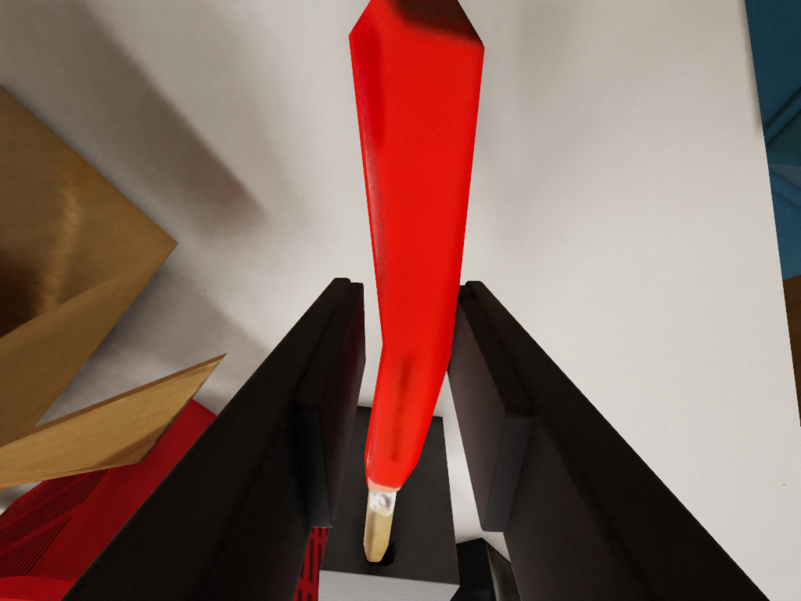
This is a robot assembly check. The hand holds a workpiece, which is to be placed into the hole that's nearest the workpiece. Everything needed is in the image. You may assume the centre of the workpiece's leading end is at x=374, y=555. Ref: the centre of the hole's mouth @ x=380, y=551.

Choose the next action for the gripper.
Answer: Tilt the workpiece's back end 5 degrees to the right and 6 degrees toward the viewer, pivoting on its leading end. Move the workpiece 1.6 mm to the right and 2.4 mm away from the viewer. Then guide it straight in.
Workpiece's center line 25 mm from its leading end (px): x=378, y=514
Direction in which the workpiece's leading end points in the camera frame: [-0.09, 0.91, 0.40]
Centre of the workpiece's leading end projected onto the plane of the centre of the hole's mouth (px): x=374, y=557
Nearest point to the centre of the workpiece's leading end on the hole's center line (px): x=380, y=550
